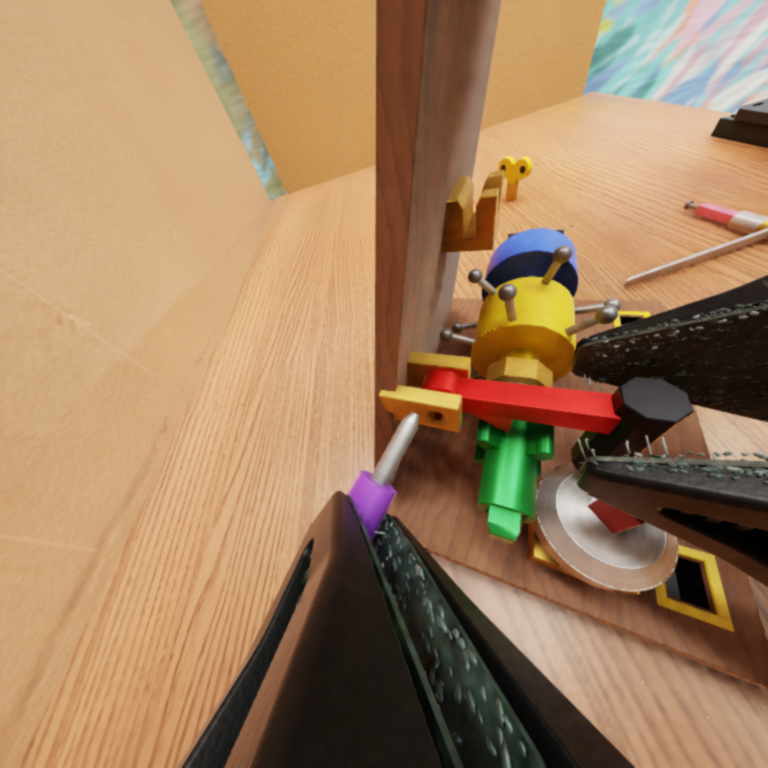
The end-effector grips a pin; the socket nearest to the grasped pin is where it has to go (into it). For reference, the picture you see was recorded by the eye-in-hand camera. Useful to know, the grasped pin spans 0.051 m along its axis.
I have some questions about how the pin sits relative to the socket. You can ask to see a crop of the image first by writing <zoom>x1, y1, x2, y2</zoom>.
<zoom>340, 360, 500, 520</zoom>
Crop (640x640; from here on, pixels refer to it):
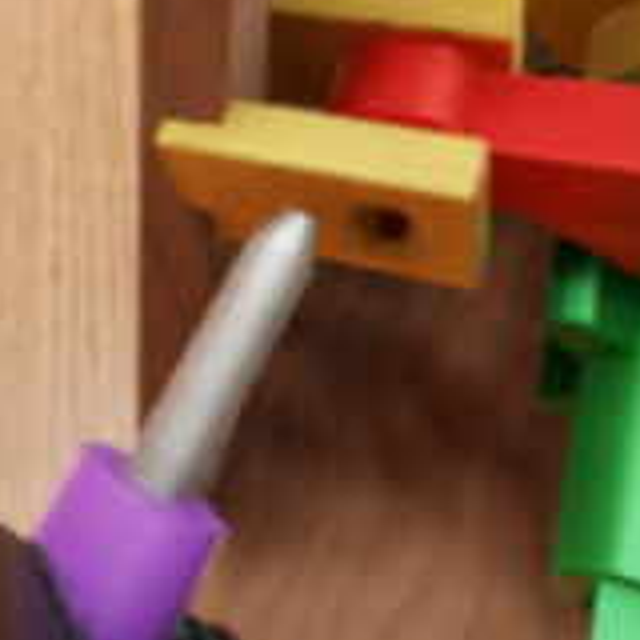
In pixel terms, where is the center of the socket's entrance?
[382, 230]
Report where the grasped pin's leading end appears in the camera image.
[303, 214]
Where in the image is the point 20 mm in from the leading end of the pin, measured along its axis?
[185, 429]
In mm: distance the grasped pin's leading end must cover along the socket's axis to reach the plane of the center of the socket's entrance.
2.7 mm
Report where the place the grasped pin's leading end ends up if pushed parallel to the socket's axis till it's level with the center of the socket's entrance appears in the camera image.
[312, 187]
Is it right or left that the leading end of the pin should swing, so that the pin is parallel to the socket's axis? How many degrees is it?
12 degrees left
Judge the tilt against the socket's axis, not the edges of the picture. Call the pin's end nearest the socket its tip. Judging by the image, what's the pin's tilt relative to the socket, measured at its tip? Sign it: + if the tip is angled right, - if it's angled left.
12°
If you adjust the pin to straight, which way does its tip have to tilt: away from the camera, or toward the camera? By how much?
Away from the camera, 21 degrees
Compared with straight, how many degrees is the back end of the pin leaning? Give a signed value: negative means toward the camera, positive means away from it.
+21°
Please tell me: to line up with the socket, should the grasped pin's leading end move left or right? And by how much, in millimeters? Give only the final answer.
6.8 mm right
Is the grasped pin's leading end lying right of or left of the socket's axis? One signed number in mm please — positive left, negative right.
6.8
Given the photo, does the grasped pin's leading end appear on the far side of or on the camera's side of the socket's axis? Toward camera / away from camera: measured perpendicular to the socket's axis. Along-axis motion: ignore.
camera's side
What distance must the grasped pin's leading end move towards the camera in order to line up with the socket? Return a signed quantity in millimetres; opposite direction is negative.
-3.9
